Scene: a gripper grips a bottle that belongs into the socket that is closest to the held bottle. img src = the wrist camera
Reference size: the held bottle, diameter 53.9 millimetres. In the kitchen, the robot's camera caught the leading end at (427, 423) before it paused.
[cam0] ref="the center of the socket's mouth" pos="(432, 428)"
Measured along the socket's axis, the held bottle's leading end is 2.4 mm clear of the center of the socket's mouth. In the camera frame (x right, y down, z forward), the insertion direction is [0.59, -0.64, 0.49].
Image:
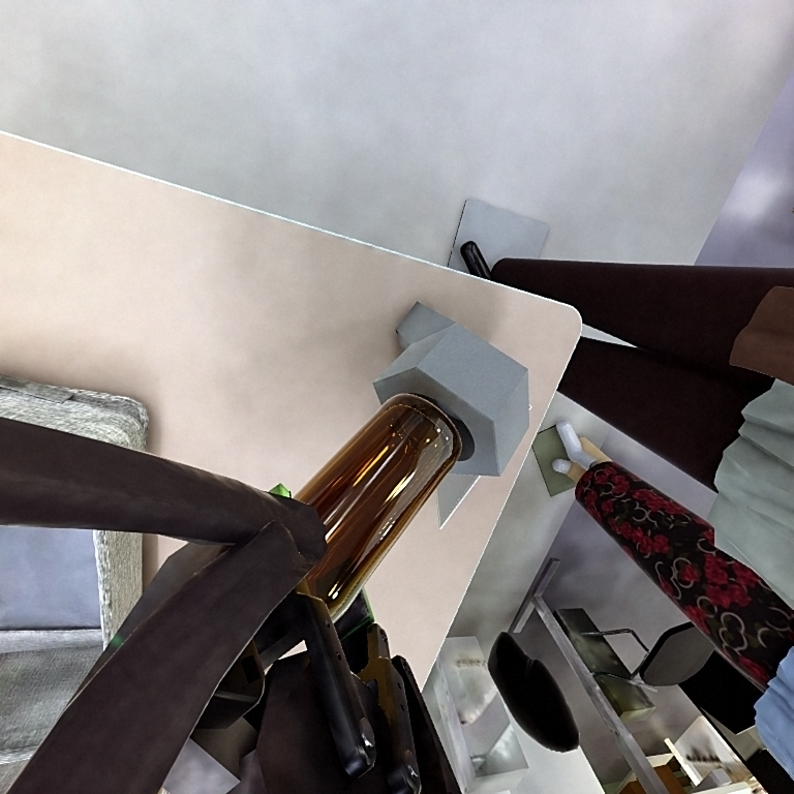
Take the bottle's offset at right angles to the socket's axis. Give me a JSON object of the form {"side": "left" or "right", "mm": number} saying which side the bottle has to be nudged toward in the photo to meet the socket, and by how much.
{"side": "right", "mm": 5}

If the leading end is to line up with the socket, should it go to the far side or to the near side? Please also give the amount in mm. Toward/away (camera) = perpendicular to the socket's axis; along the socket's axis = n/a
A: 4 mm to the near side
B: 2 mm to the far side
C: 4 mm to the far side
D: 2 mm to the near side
C

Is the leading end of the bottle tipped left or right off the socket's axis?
right

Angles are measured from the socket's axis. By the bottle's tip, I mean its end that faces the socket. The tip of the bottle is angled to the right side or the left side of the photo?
It is angled to the right side.
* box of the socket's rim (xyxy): [395, 393, 474, 461]
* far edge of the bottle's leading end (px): (416, 437)
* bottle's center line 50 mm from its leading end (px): (372, 487)
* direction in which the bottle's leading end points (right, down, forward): [0.62, -0.64, 0.46]
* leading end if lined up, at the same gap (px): (430, 431)
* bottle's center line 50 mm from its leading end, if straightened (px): (375, 488)
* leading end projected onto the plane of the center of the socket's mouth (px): (429, 421)
